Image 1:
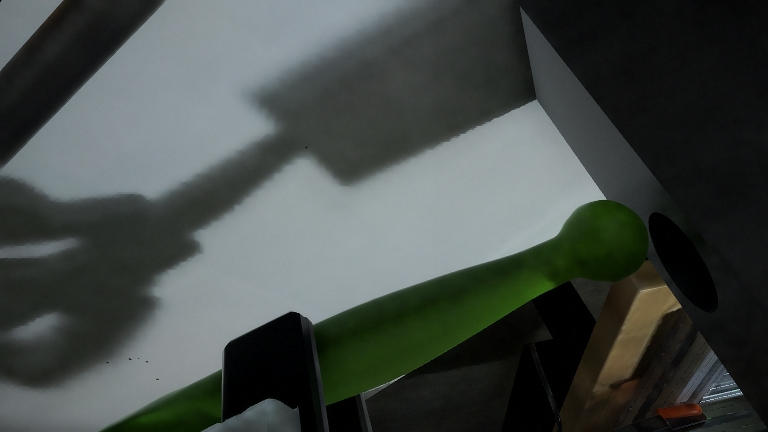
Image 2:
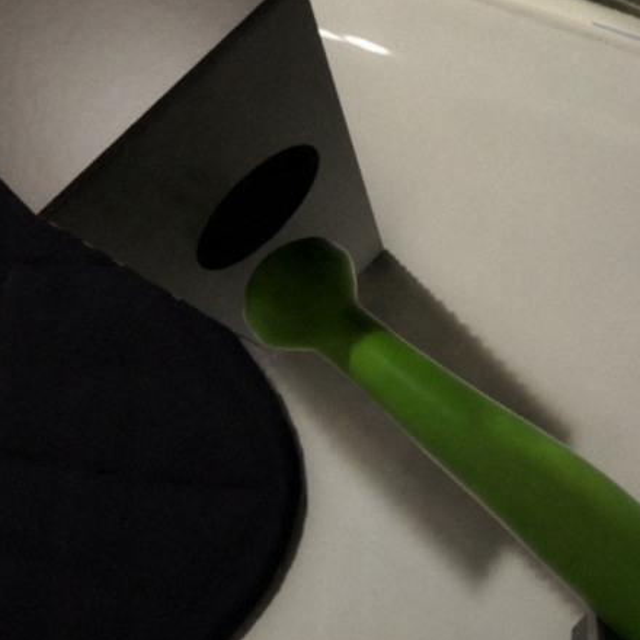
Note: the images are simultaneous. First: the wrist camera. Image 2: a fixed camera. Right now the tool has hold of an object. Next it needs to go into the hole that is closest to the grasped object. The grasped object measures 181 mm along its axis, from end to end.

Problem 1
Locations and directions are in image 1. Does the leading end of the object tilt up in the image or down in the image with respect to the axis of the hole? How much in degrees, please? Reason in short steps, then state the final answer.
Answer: Leading end at [644, 225]
50 mm back along its center line: [428, 314]
If it were straight, that would be at [432, 325]
The difference has a component of 11.9 px up in the image
At about 4.5 px/mm, that's 11.9 / 4.5 = 2.6 mm
Its back end leans asin(2.6 / 50) = 3° that way, so its leading end points down in the image
Answer: down, 3 degrees
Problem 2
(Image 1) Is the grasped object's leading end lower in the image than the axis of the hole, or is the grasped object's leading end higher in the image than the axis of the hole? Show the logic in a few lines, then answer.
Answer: Leading end at [644, 225], hole at [680, 262]
Gap along the axis ≈ 3.1 mm
Pushed straight in, it lands at [658, 219]
Its miss has a component of 48.7 px up in the image
Scale that way ≈ 4.97 px/mm
Offset = 48.7 / 4.97 = 9.8 mm
Answer: higher
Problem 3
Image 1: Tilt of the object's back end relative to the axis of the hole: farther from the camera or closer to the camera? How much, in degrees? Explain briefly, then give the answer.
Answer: Leading end at [644, 225]
50 mm back along its center line: [428, 314]
If it were straight, that would be at [432, 325]
The difference has a component of 0.7 px farther from the camera
At about 0.74 px/mm, that's 0.7 / 0.74 = 0.9 mm
Its back end leans asin(0.9 / 50) = 1° that way, so its leading end points closer to the camera
Answer: farther, 1 degree
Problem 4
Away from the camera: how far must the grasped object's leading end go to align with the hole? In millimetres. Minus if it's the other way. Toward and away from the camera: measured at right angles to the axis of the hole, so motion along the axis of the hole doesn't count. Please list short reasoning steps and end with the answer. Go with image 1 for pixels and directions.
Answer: Image 1: leading end at [644, 225], hole at [680, 262]
Image 2: leading end at [263, 260], hole at [261, 208]
Let g be the gap along the axis, d the offset away from image 1's camera, and s the offset downward in image 1
s ≈ -9.8 mm
In image 1 it looks 2.1 mm out along the axis: 0.96 g + 0.27 d + 0.01 s = 2.1
In image 2 it looks 6.2 mm across the axis (down is positive): -0.93 d - 0.37 s = 6.2
Solving: g = 3.1 mm, d = -2.8 mm
Answer: 2.8
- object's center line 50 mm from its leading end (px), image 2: [487, 467]
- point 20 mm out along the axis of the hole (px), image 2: [349, 289]
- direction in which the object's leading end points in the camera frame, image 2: [-0.73, -0.65, 0.19]
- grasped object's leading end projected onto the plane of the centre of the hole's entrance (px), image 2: [251, 249]
